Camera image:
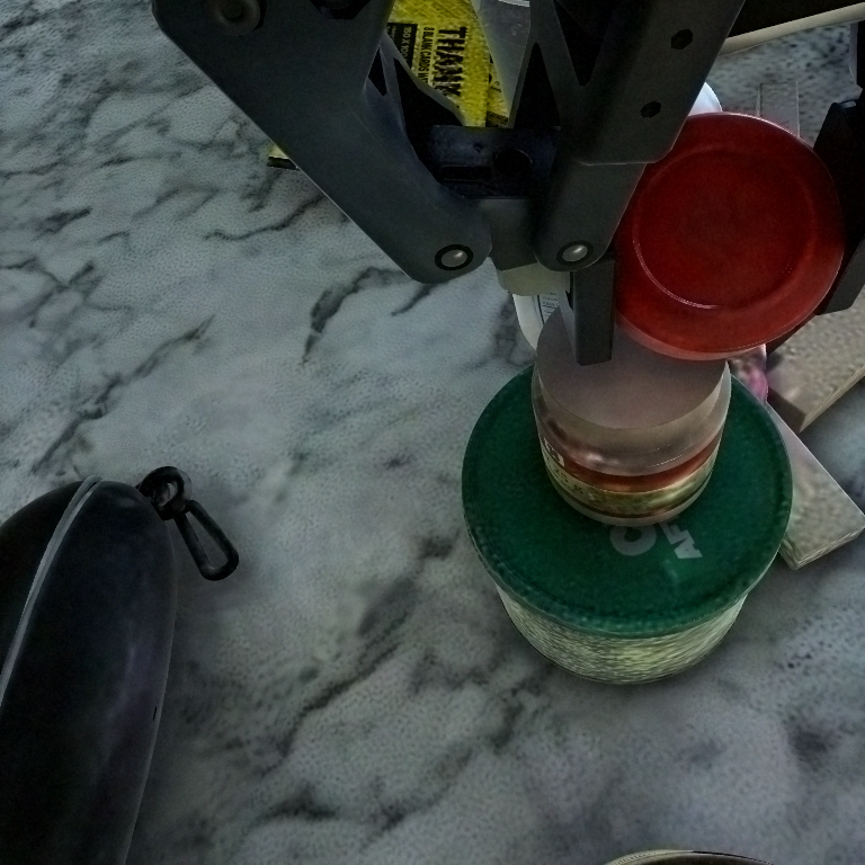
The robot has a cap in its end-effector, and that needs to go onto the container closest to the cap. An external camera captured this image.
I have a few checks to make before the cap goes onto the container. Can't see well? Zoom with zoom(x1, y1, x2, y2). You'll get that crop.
zoom(325, 70, 865, 610)
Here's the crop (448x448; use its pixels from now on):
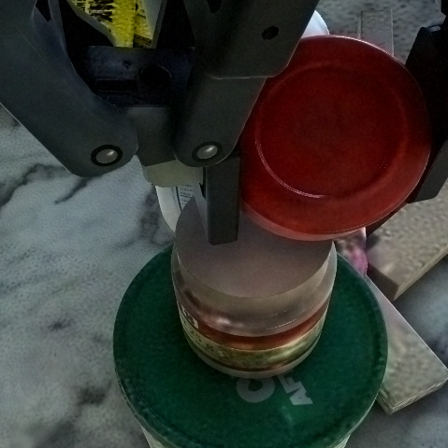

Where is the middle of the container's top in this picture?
(252, 230)

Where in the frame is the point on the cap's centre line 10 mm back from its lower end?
(322, 135)

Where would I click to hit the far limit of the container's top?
(258, 169)

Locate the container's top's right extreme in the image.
(334, 234)

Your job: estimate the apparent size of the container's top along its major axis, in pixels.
160 px

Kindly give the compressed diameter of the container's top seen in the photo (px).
127 px

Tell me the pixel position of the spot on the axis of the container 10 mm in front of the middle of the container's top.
(252, 207)

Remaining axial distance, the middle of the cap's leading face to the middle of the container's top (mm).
17.9 mm

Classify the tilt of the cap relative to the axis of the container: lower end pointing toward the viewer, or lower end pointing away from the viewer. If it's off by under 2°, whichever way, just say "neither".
away

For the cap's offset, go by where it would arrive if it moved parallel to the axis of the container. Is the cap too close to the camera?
No.

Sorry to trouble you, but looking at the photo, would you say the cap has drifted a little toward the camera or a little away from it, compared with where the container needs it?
away

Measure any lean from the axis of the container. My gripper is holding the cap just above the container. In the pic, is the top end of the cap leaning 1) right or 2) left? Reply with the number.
1

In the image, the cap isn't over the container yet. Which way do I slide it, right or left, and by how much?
Left, 12.6 mm

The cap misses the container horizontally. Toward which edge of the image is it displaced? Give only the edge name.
right
